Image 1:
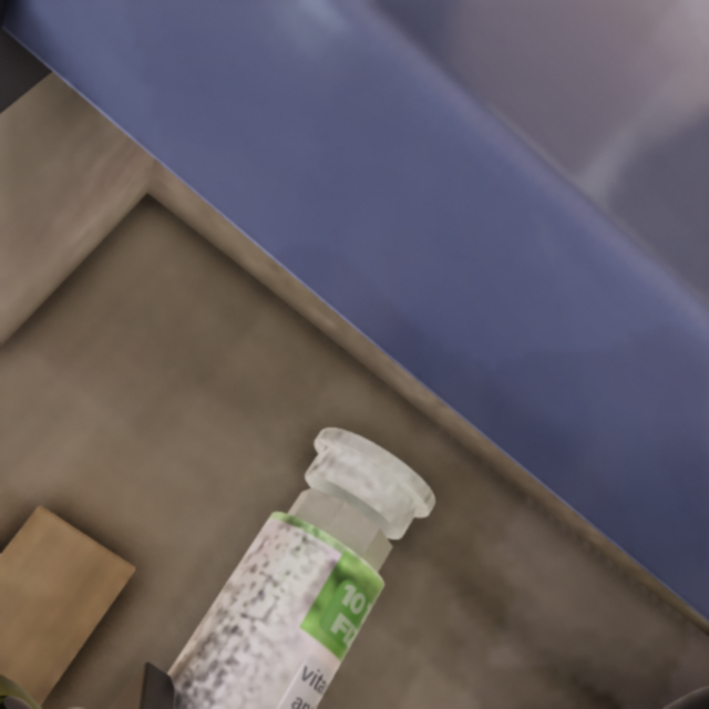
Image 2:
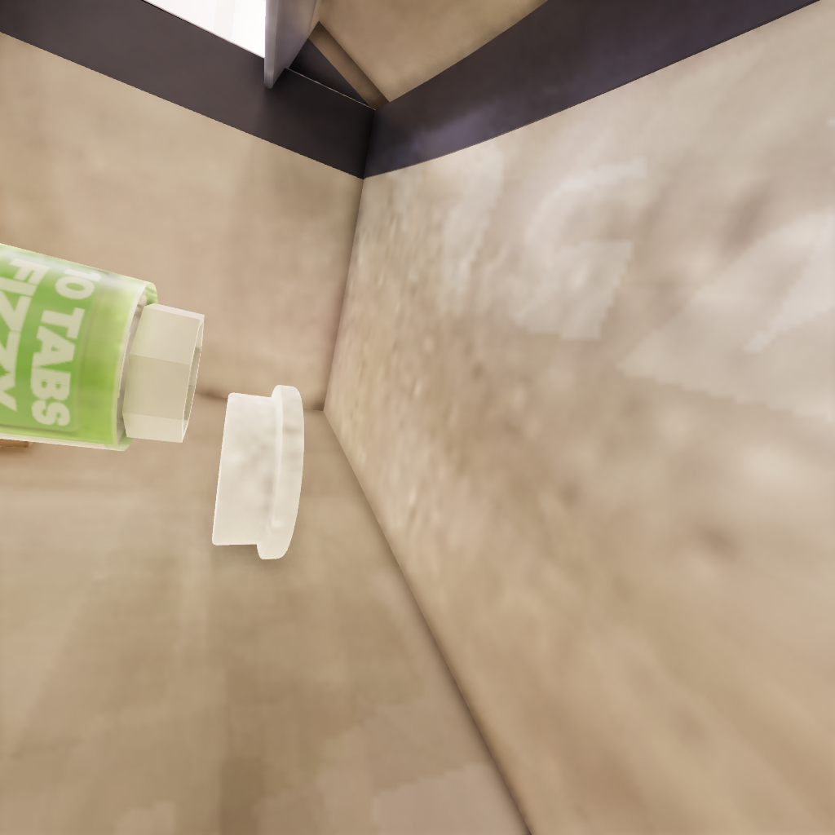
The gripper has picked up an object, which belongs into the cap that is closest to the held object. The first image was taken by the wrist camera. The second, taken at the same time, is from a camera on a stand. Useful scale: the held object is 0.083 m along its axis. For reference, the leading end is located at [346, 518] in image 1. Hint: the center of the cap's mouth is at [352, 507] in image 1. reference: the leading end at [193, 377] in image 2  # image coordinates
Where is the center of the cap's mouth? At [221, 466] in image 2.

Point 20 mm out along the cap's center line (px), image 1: [307, 577]
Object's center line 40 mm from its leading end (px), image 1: [243, 685]
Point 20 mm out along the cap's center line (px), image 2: [91, 462]
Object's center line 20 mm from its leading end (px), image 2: [52, 353]
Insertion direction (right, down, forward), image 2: [0.89, 0.09, 0.44]
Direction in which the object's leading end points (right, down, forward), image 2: [0.88, 0.15, 0.45]
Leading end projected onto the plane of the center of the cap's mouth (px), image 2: [230, 381]
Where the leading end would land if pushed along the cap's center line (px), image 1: [361, 495]

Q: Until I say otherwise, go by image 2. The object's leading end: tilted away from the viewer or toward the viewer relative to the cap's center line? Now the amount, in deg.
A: Away, 1°

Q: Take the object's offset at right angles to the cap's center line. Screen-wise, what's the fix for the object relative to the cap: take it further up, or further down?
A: Take it further down on the screen.

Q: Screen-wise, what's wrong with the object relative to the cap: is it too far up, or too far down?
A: It's too far up on the screen.

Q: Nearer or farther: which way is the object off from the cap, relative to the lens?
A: Nearer

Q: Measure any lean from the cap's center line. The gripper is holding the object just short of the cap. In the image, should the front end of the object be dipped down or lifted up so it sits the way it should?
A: up

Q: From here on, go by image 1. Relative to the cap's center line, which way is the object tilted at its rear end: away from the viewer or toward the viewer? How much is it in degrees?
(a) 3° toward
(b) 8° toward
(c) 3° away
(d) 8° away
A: a

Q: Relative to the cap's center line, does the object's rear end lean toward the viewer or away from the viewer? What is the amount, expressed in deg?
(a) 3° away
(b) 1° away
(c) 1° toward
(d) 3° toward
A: d
